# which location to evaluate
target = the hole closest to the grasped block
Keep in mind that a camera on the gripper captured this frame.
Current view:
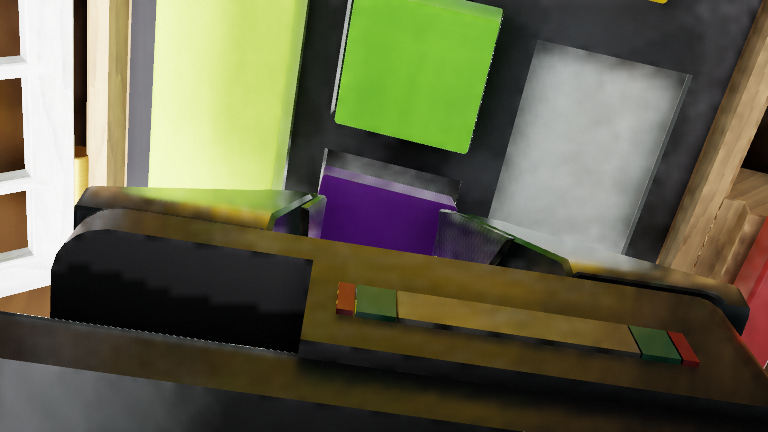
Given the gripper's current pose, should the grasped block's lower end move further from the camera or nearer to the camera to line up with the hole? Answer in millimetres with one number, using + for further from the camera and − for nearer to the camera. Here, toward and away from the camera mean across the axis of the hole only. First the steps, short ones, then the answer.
Leading end at [372, 242], hole at [380, 223]
Gap along the axis ≈ 8.8 mm
Pushed straight in, it lands at [380, 222]
Its miss has a component of 1.6 px nearer to the camera
Scale that way ≈ 3.93 px/mm
Offset = 1.6 / 3.93 = 0.4 mm
=> 0.4
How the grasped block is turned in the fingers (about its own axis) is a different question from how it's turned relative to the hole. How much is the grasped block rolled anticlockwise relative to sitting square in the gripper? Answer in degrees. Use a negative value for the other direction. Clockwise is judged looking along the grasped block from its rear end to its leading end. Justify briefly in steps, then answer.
Across its leading end, its midline runs from [309, 226] to [435, 257]
Square in the fingers, that would run from [308, 232] to [436, 251]
So it's rolled about 5° clockwise
=> -5
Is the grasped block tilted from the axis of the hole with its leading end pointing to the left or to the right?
Left
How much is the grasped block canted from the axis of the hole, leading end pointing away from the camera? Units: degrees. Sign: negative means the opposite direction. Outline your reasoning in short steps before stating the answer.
If it were straight, the grasped block would be seen about 32° from end-on
It's seen about 15° from end-on
Its rear end leans 32 - 15 = 17° nearer to the camera, so its leading end points further from the camera
=> 17
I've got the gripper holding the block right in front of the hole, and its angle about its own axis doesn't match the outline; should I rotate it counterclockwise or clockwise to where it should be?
Rotate it 3° counterclockwise.
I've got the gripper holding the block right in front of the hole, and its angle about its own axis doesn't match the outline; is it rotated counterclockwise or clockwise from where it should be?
It's rotated 3° clockwise from where it should be.
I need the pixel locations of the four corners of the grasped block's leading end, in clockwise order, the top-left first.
[324, 164], [452, 196], [418, 316], [294, 287]
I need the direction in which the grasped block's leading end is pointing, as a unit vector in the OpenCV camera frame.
[-0.03, -0.23, 0.97]
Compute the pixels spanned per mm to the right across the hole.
4.6
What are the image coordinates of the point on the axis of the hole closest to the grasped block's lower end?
[372, 243]
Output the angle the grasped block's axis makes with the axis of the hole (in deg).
19°
